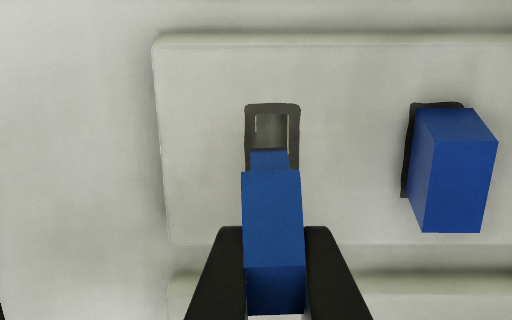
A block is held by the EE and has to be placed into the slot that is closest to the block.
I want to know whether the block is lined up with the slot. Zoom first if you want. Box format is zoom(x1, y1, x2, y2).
zoom(90, 10, 400, 320)
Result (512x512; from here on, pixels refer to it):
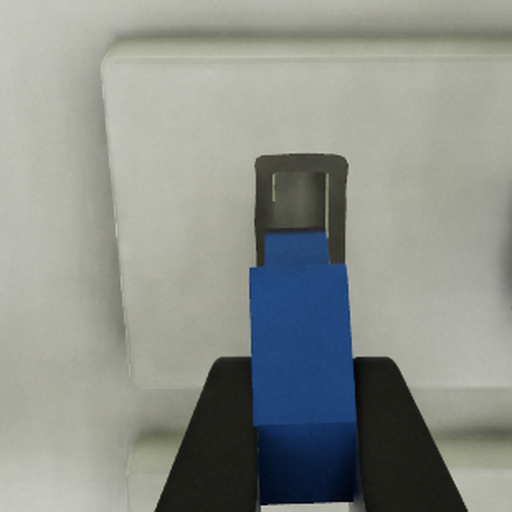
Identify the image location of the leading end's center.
(297, 298)
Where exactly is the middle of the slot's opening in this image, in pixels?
(300, 237)
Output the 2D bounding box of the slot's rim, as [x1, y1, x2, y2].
[272, 171, 329, 299]
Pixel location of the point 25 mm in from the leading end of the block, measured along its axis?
(305, 455)
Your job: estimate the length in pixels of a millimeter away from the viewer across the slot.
6.5
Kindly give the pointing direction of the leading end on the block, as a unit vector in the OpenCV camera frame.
[-0.01, -0.52, 0.85]
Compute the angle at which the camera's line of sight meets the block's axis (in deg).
35°
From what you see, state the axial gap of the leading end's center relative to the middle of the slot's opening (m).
0.0240 m
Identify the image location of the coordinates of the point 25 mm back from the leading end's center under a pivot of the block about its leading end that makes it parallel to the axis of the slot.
(299, 443)
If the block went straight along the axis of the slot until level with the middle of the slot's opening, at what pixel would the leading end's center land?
(296, 205)
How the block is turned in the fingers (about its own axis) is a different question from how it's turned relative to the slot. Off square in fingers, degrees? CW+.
-2°
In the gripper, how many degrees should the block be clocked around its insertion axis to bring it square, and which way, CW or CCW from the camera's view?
2° CW
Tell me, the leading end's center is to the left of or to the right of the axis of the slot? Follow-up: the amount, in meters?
Left, 0.0005 m
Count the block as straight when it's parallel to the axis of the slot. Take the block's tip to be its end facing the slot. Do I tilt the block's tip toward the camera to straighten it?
No.
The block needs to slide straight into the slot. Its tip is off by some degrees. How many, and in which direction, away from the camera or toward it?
3 degrees, toward the camera.
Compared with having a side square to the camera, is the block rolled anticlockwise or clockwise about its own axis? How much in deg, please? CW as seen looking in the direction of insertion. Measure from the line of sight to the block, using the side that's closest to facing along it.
Clockwise, 1°
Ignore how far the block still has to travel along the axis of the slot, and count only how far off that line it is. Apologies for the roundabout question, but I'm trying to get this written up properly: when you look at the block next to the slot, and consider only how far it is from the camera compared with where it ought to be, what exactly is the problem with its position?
It's too close to the camera
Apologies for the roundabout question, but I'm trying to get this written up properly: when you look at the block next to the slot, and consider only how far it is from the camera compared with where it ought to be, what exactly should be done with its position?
Move it farther from the camera
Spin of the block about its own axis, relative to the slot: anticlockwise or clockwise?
Anticlockwise
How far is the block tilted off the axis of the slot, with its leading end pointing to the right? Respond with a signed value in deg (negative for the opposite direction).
-1
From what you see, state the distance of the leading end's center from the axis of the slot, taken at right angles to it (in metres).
0.0049 m
